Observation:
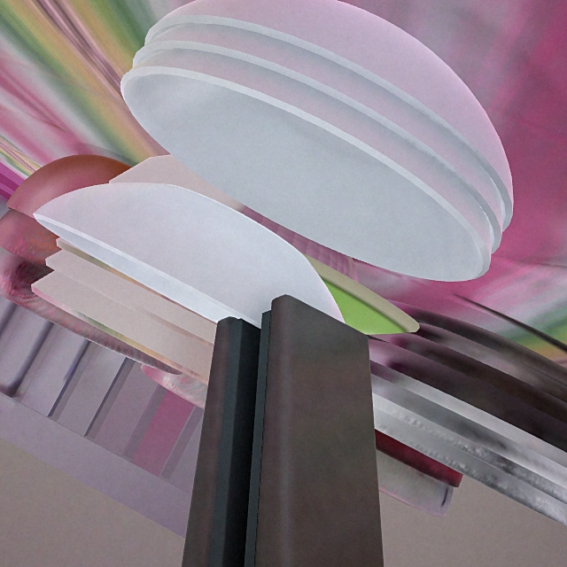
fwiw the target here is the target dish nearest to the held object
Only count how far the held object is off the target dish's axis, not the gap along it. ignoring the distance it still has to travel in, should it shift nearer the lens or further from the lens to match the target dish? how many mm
nearer the lens, 22 mm
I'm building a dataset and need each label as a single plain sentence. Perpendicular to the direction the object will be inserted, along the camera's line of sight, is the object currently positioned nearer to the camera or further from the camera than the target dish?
It is positioned further from the camera.
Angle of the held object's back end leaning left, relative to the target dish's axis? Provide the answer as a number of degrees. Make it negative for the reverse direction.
1
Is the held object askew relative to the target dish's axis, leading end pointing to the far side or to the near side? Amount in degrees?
Far side, 1 degree
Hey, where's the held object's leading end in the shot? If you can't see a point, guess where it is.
[235, 229]
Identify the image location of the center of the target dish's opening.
[299, 190]
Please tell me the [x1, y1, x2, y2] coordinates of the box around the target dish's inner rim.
[130, 76, 478, 277]
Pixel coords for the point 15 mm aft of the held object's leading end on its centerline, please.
[204, 286]
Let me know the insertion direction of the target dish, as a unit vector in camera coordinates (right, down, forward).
[0.45, -0.89, 0.12]
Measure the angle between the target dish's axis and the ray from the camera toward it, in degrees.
75 degrees
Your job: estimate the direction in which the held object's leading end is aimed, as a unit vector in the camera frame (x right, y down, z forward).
[0.46, -0.88, 0.14]
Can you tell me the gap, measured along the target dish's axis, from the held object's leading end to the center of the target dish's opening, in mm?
9 mm
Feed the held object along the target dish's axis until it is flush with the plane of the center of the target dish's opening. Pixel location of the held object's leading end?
[253, 194]
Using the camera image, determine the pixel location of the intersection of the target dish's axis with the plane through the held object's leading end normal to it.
[278, 231]
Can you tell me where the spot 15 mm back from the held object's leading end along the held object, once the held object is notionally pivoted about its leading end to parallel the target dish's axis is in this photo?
[205, 287]
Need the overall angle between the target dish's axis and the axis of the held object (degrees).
1 degree
